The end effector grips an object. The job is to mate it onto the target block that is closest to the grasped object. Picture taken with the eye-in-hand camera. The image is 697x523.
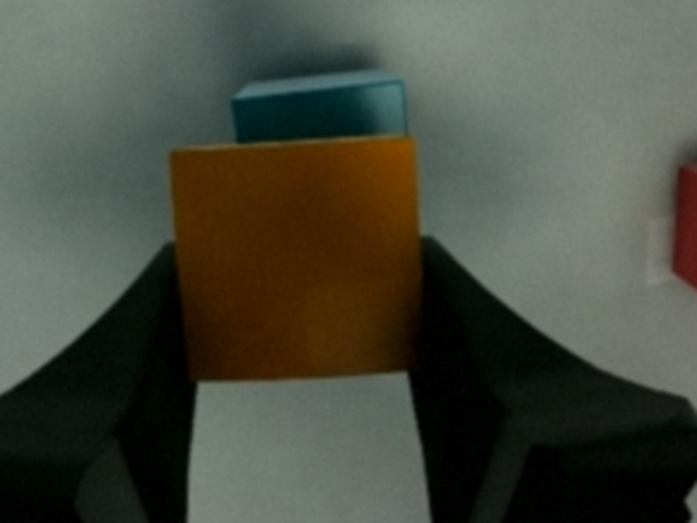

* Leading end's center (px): (302, 229)
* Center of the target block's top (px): (326, 174)
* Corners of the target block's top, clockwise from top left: (229, 98), (404, 79), (418, 243), (252, 262)
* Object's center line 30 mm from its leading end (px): (299, 255)
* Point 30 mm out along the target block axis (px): (331, 212)
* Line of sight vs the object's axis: 9 degrees
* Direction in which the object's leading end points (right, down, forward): [-0.03, 0.01, 1.00]
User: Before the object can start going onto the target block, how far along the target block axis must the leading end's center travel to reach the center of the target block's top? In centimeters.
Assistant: Hard to tell when looking along the axis: roughly 0.00 to 1.20 cm. A look from the side would help.
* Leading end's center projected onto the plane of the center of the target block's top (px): (302, 217)
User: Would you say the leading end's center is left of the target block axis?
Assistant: Yes
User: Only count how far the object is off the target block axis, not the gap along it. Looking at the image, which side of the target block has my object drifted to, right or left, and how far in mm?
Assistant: Left, 6.1 mm
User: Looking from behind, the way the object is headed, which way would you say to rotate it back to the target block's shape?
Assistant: Counterclockwise.
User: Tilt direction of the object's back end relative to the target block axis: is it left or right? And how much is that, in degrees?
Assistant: 0 degrees
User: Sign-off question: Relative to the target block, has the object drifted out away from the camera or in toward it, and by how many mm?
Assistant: Out away from the camera, 10.4 mm
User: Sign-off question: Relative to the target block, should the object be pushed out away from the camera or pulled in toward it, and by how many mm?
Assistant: In toward the camera, 10.4 mm
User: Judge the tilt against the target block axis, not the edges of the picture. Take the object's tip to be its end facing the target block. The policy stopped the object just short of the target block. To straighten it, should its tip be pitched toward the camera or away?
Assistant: Its tip should be pitched toward the camera.
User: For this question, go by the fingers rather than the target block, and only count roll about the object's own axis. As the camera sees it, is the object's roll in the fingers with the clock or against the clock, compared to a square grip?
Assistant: against the clock
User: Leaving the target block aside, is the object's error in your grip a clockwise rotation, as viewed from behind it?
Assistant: No
